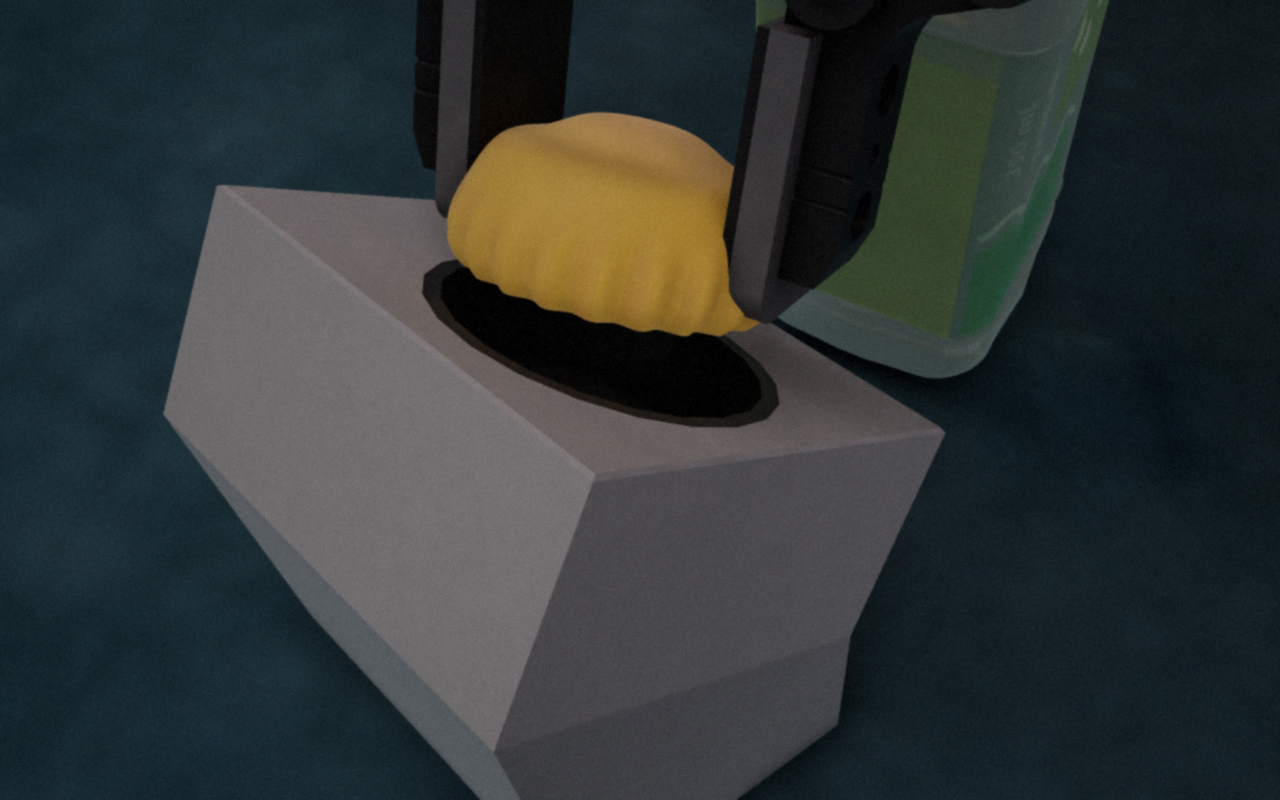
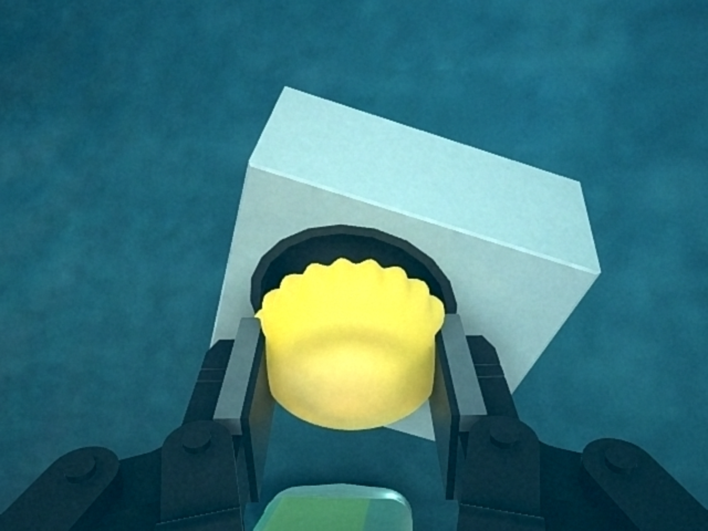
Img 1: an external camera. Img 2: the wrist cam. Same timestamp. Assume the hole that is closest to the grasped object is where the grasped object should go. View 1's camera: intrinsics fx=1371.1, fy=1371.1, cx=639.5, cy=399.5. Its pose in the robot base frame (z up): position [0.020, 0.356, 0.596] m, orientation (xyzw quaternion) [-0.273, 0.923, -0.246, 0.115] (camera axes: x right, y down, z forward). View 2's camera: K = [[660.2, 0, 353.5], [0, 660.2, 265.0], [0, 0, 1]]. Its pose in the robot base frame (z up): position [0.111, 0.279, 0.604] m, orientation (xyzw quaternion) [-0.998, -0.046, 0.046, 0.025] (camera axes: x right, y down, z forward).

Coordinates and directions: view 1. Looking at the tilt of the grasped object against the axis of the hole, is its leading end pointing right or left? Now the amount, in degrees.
6.9° right
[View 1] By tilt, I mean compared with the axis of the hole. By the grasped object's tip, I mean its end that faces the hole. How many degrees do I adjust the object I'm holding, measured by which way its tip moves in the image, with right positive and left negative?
-6.9°
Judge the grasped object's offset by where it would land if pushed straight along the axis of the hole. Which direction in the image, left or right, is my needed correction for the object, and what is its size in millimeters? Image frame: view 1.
Right, 1.6 mm
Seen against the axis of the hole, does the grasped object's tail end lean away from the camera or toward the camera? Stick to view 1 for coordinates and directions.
away
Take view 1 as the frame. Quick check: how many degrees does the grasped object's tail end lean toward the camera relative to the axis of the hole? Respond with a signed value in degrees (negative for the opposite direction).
-3.0
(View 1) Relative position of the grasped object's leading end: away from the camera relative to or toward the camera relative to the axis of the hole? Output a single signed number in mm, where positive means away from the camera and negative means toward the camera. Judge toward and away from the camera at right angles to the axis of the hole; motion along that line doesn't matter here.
-1.4
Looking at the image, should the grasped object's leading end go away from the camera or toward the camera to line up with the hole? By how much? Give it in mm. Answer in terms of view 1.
1.4 mm away
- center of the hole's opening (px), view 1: x=604, y=335
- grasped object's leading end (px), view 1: x=609, y=285
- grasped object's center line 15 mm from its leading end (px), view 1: x=632, y=179
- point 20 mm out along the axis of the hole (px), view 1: x=650, y=204
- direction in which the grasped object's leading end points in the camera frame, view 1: [-0.21, 0.93, 0.31]
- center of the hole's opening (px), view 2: x=351, y=308
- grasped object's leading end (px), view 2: x=351, y=324
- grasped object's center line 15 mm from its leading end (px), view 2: x=351, y=371
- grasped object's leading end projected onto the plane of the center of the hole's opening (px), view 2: x=355, y=303
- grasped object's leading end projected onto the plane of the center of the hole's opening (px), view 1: x=592, y=334
